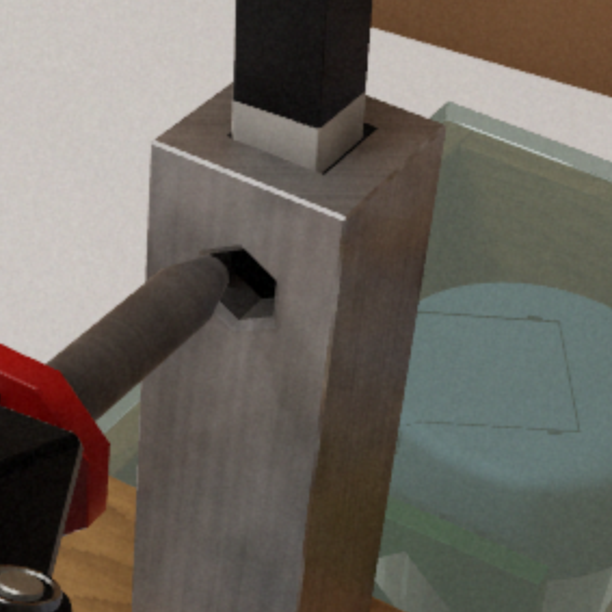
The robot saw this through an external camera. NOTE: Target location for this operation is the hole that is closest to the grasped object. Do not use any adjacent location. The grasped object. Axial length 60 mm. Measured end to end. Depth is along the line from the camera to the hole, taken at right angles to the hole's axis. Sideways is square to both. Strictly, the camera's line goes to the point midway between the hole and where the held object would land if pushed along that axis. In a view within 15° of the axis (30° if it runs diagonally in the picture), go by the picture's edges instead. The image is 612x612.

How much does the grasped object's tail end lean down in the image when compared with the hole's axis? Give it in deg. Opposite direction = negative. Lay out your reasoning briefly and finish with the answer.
Leading end at (214, 270)
20 mm back along its center line: (77, 386)
If it were straight, that would be at (78, 389)
The difference has a component of 2.4 px up in the image
At about 12.72 px/mm, that's 2.4 / 12.72 = 0.2 mm
Its tail end leans asin(0.2 / 20) = 1° that way, so its leading end points down in the image
So: -1

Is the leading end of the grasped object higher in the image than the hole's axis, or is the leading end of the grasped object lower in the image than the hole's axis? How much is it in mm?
higher, 2.6 mm

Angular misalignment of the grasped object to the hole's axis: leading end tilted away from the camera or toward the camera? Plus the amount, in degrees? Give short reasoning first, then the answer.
Leading end at (214, 270)
20 mm back along its center line: (77, 386)
If it were straight, that would be at (78, 389)
The difference has a component of 1.2 px toward the camera
At about 8.08 px/mm, that's 1.2 / 8.08 = 0.1 mm
Its tail end leans asin(0.1 / 20) = 0° that way
So: 0 deg

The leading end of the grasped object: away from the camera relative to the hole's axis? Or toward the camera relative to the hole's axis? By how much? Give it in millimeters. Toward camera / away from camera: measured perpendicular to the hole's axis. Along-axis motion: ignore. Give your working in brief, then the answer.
Leading end at (214, 270), hole at (237, 288)
Gap along the axis ≈ 4.5 mm
Pushed straight in, it lands at (241, 247)
Its miss has a component of 30.7 px toward the camera
Scale that way ≈ 7.87 px/mm
Offset = 30.7 / 7.87 = 3.9 mm
So: toward, 3.9 mm
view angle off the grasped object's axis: 45 deg
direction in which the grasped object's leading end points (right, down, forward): [0.42, -0.49, 0.76]
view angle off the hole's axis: 45 deg
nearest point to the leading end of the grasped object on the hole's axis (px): (210, 312)
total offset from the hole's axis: 4.7 mm
